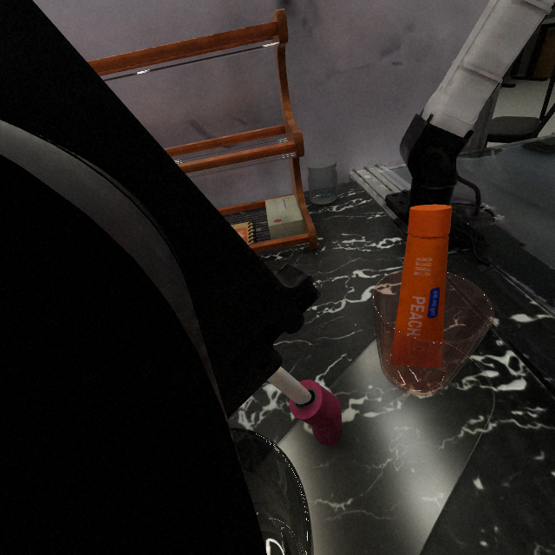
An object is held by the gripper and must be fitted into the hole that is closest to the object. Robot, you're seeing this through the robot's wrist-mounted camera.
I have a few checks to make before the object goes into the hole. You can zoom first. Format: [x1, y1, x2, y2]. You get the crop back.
[240, 350, 340, 450]
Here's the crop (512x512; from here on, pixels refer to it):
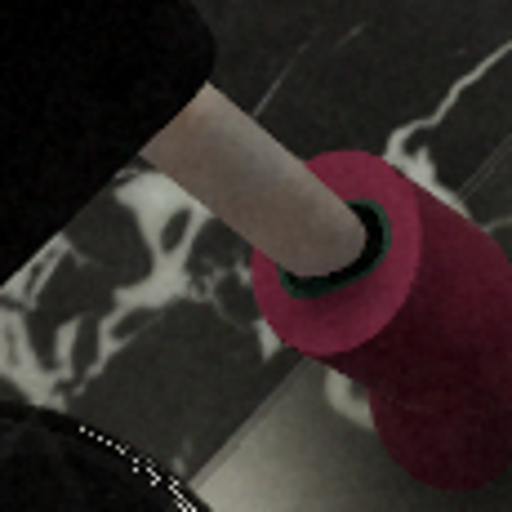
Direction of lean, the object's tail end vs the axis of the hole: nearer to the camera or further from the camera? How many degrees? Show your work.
Leading end at (341, 260)
30 mm back along its center line: (220, 157)
If it were straight, that would be at (222, 187)
The difference has a component of 17.6 px further from the camera
At about 5.93 px/mm, that's 17.6 / 5.93 = 3.0 mm
Its tail end leans asin(3.0 / 30) = 6° that way, so its leading end points nearer to the camera
Final answer: 6° further
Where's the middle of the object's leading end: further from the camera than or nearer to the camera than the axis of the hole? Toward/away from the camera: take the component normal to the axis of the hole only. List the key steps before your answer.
Leading end at (341, 260), hole at (332, 248)
Gap along the axis ≈ 2.3 mm
Pushed straight in, it lands at (349, 265)
Its miss has a component of 22.9 px nearer to the camera
Scale that way ≈ 5.93 px/mm
Offset = 22.9 / 5.93 = 3.9 mm
Final answer: nearer
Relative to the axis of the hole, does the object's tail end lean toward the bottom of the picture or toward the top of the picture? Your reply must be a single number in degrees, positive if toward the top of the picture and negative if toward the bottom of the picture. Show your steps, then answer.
Leading end at (341, 260)
30 mm back along its center line: (220, 157)
If it were straight, that would be at (222, 187)
The difference has a component of 25.2 px toward the top of the picture
At about 8.03 px/mm, that's 25.2 / 8.03 = 3.1 mm
Its tail end leans asin(3.1 / 30) = 6° that way, so its leading end points toward the bottom of the picture
Final answer: 6
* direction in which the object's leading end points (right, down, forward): [0.58, 0.66, 0.47]
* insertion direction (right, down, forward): [0.58, 0.57, 0.59]
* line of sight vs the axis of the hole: 36°
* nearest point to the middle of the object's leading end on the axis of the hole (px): (324, 243)
